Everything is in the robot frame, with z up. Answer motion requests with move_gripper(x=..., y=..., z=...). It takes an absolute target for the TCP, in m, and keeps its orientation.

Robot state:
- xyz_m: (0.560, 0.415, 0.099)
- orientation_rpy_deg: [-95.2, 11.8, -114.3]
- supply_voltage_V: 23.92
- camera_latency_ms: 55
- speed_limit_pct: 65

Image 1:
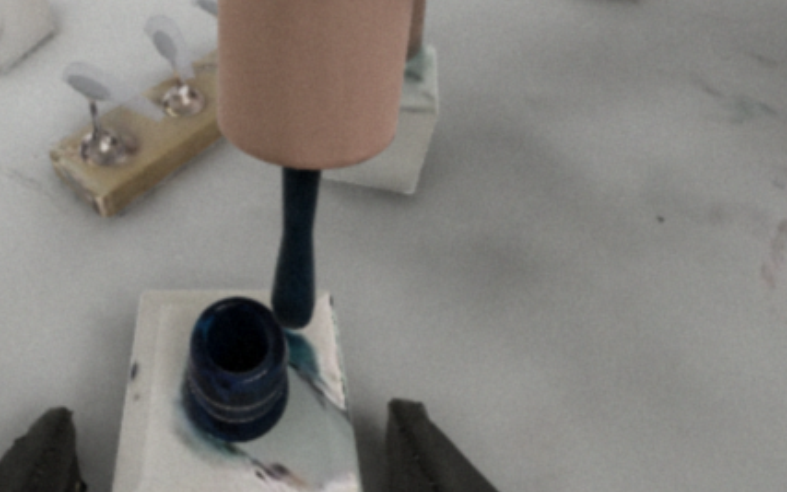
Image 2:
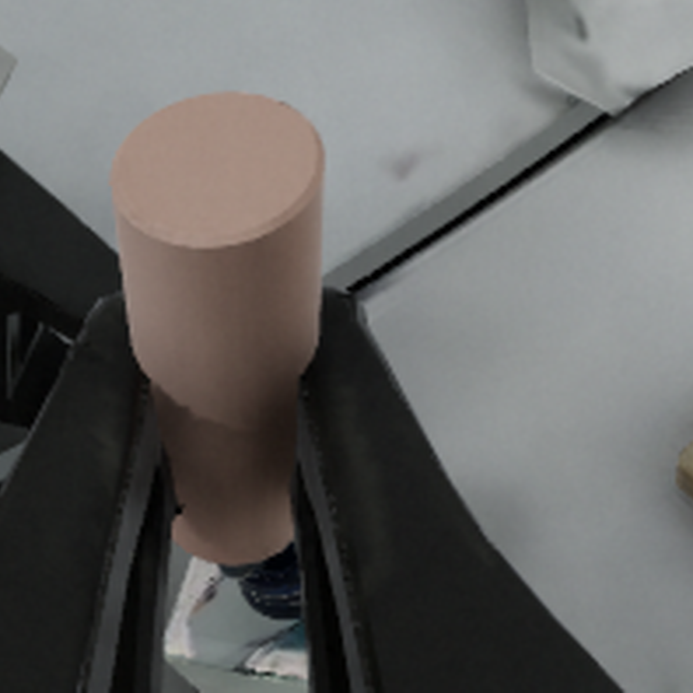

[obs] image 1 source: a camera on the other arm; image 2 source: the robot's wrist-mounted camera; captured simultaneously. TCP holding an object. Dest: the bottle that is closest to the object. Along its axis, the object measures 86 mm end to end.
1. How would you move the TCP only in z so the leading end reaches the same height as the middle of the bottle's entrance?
move_gripper(x=0.560, y=0.415, z=0.093)
